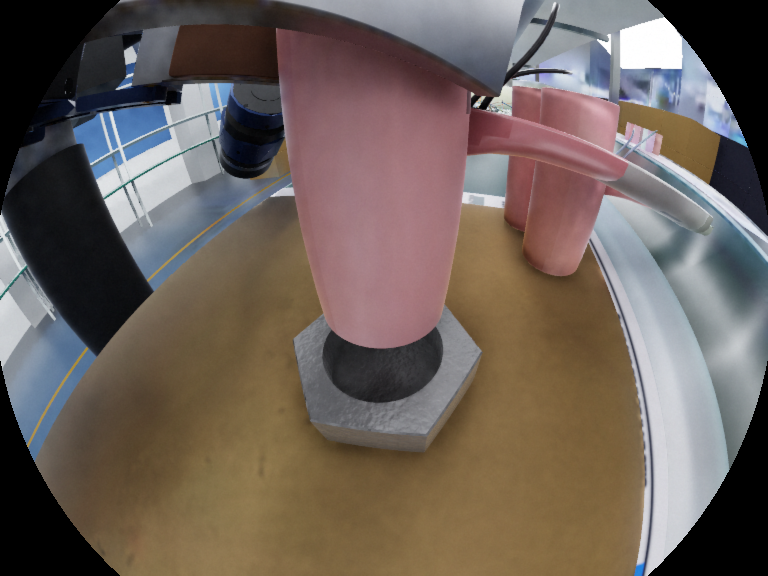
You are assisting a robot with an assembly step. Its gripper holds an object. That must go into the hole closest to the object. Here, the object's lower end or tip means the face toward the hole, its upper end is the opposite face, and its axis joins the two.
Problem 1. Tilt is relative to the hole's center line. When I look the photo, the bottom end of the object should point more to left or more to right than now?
right
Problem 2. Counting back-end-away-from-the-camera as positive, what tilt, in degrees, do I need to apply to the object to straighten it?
-2.4 degrees
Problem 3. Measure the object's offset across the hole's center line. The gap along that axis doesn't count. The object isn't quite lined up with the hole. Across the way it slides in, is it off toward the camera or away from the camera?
away
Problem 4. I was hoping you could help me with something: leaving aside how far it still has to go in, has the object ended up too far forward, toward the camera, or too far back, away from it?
back
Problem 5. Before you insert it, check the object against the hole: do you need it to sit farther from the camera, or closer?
Closer
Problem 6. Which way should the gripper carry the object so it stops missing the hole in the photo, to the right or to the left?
It should carry it to the left.
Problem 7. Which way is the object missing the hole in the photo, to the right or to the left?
It's missing it to the right.
